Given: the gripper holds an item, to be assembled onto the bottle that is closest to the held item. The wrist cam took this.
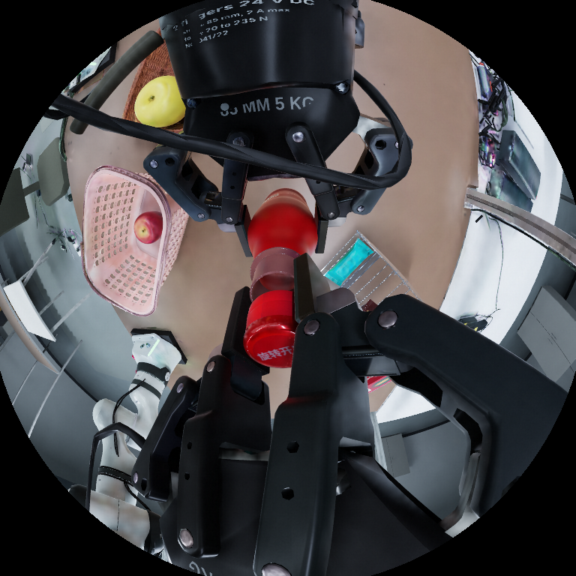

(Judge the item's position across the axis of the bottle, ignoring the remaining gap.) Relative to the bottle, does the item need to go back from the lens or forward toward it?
Forward toward the lens, 7.6 mm.
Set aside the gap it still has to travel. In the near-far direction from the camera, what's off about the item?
It's too far from the camera.
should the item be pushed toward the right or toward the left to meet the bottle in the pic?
toward the left
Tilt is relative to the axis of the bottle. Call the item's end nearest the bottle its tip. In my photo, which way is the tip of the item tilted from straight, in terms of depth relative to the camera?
Toward the camera
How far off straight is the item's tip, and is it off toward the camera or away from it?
4°, toward the camera
